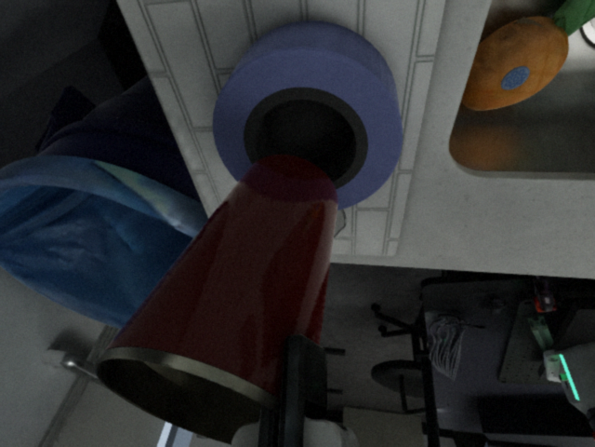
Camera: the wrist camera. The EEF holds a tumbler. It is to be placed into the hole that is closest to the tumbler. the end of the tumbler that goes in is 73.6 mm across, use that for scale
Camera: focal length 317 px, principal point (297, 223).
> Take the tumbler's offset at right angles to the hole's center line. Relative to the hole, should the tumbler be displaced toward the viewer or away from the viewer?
Toward the viewer
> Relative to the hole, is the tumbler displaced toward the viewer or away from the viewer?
Away from the viewer
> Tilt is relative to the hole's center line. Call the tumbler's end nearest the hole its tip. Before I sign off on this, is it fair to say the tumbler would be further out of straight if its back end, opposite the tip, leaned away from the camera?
No
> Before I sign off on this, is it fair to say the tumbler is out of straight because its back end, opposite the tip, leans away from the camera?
No
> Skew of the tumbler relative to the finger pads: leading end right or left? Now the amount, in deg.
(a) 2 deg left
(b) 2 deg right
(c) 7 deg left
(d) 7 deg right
d
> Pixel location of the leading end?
(289, 196)
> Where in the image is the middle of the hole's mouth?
(304, 148)
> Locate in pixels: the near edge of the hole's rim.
(315, 100)
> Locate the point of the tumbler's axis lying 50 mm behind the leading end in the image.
(268, 246)
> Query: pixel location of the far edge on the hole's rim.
(296, 185)
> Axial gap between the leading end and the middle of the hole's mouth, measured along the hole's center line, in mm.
31.2 mm
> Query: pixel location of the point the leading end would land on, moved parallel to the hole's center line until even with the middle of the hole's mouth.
(295, 169)
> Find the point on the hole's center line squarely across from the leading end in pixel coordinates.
(298, 175)
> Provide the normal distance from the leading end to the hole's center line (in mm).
20.8 mm
